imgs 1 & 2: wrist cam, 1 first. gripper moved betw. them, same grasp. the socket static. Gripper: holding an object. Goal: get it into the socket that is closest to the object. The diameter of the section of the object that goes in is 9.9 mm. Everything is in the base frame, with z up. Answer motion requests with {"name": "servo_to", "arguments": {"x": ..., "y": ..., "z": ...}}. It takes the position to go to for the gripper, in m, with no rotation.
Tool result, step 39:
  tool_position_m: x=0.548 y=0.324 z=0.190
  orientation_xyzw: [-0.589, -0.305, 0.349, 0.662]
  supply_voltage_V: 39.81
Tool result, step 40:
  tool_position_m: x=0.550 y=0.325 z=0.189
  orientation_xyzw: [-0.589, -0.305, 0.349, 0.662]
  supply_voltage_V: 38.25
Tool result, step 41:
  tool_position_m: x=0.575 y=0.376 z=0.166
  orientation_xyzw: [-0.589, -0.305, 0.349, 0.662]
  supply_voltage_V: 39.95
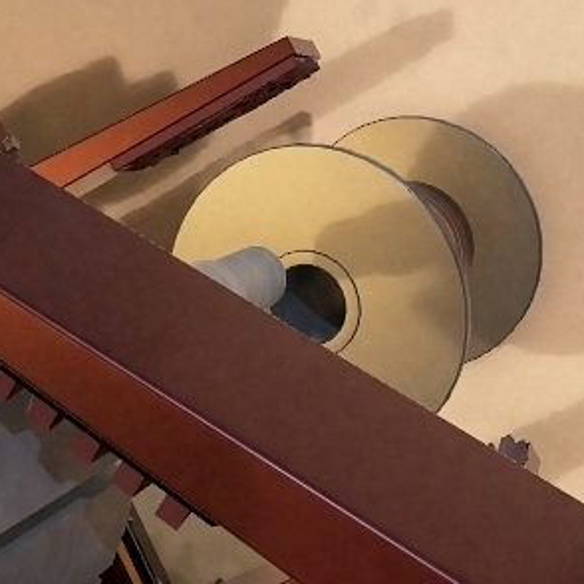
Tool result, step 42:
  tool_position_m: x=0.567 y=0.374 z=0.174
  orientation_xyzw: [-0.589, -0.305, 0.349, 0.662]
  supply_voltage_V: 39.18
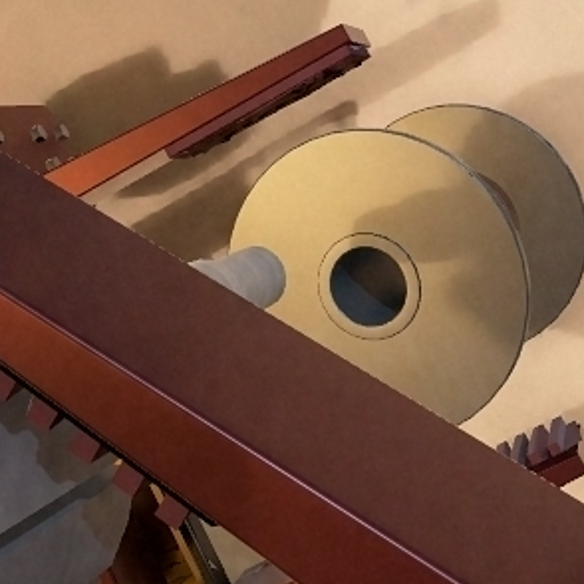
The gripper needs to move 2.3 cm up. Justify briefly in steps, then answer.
Now at x=0.567 y=0.374 z=0.174
Move by x=0.000 y=0.000 z=0.023
x: 0.567 + 0.000 = 0.567
y: 0.374 + 0.000 = 0.374
z: 0.174 + 0.023 = 0.197
So: {"name": "servo_to", "arguments": {"x": 0.567, "y": 0.374, "z": 0.197}}
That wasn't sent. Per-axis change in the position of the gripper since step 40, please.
x=0.017 y=0.049 z=-0.015
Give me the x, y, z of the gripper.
x=0.567 y=0.374 z=0.174
